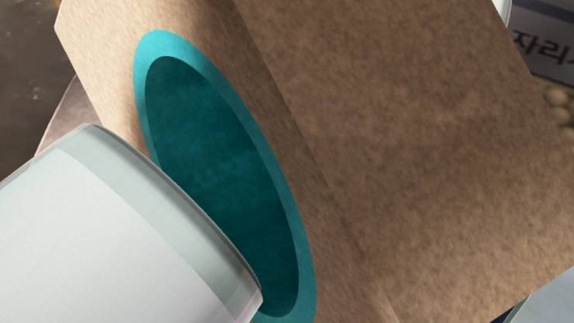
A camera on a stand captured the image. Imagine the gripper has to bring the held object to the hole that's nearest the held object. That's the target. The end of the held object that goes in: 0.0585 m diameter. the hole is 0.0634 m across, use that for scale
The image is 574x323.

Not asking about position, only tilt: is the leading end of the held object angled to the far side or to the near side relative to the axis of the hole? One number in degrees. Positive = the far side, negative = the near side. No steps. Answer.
-7

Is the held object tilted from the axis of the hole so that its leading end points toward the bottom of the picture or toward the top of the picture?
Up

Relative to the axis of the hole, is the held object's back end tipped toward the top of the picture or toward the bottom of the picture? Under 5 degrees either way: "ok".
Down

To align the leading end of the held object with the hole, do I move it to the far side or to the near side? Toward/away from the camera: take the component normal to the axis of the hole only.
Far side

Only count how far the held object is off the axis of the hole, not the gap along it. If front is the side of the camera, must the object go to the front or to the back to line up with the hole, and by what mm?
To the back, 6 mm.
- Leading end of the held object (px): (175, 211)
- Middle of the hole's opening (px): (215, 189)
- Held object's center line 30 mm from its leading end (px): (69, 316)
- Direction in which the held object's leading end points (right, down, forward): [0.67, -0.69, 0.28]
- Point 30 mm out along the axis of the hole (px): (93, 250)
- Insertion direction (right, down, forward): [0.82, -0.40, 0.42]
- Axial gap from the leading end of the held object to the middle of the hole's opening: 12 mm
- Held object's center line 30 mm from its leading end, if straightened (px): (42, 276)
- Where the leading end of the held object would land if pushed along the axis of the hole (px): (224, 186)
